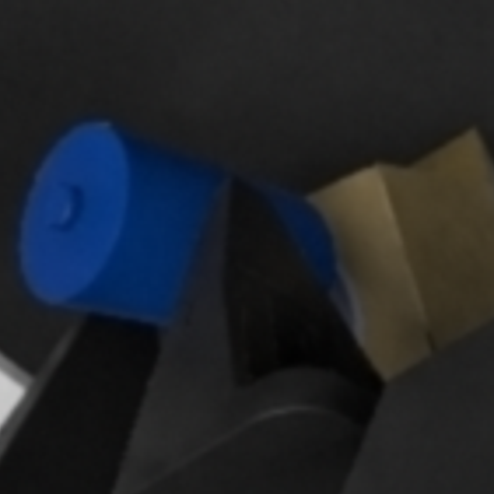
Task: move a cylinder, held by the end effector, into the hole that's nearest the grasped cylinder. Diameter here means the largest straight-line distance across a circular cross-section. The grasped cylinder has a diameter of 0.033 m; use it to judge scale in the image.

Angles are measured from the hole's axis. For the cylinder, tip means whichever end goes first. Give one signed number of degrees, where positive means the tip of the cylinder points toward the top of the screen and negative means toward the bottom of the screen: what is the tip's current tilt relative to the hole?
-10
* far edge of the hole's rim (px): [237, 322]
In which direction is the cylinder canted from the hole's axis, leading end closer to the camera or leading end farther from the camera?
closer
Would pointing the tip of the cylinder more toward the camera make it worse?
Yes
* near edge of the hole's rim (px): [355, 323]
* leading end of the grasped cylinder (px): [279, 267]
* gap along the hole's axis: 8.2 mm
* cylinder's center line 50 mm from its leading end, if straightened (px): [105, 264]
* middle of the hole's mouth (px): [293, 323]
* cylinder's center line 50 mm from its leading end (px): [105, 218]
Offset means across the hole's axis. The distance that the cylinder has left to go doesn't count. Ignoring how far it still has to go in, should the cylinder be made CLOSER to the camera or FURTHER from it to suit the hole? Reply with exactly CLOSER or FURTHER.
FURTHER
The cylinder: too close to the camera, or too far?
Too close
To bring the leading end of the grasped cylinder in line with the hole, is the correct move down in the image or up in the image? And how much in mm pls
down, 12.2 mm
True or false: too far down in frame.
False
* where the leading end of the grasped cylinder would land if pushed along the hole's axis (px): [301, 267]
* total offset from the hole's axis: 12.7 mm
